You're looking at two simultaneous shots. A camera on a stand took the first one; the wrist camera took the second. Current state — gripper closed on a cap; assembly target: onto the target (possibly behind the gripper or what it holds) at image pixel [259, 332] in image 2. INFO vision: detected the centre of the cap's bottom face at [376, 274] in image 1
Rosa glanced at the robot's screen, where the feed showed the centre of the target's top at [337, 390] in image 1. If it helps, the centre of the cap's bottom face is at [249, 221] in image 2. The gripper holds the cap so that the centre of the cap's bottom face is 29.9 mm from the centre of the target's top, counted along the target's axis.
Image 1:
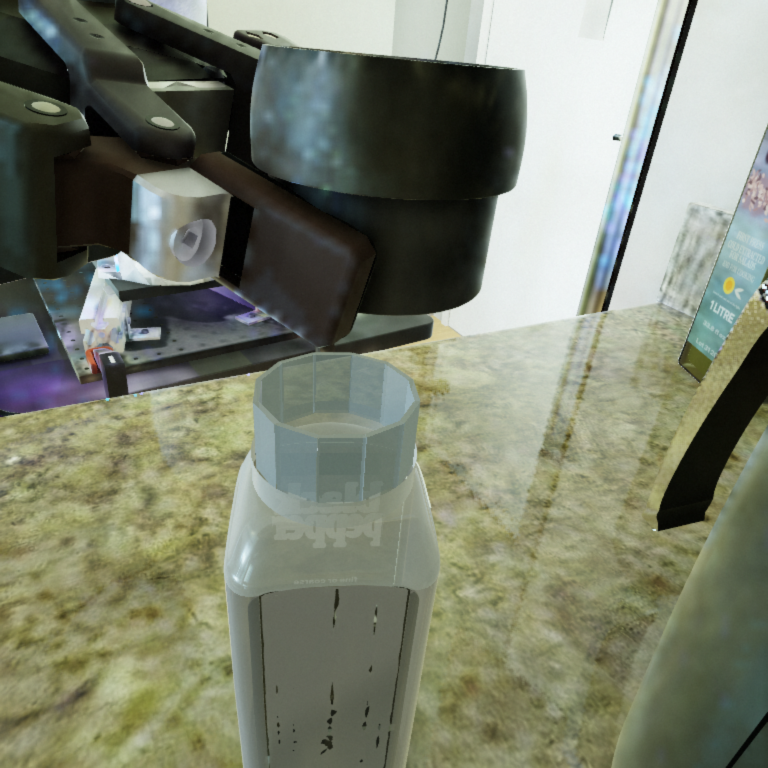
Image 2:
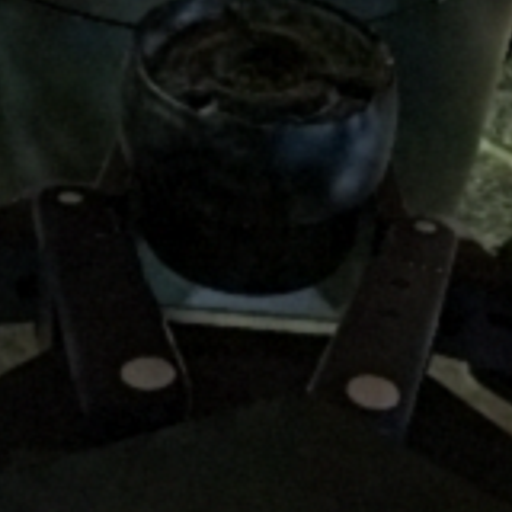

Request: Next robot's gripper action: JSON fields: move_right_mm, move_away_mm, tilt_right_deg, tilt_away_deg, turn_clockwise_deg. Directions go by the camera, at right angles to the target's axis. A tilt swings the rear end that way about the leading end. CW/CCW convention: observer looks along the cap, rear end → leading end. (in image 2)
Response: {"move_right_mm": 5.5, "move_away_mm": -5.5, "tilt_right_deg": 1, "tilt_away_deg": 0, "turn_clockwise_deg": 0}
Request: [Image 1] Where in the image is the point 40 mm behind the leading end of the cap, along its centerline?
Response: [392, 70]
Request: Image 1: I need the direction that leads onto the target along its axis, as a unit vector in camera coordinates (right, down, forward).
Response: [-0.07, 0.86, 0.51]
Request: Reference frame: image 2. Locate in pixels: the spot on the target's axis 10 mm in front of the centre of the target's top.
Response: [263, 304]
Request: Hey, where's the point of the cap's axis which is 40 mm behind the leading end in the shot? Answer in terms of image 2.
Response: [265, 60]
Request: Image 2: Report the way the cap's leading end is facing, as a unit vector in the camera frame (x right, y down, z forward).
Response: [-0.13, 0.71, 0.69]
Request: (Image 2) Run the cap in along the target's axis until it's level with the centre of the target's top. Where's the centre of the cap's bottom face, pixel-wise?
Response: [238, 312]
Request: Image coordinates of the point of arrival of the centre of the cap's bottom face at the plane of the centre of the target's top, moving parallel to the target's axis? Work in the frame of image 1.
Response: [368, 388]
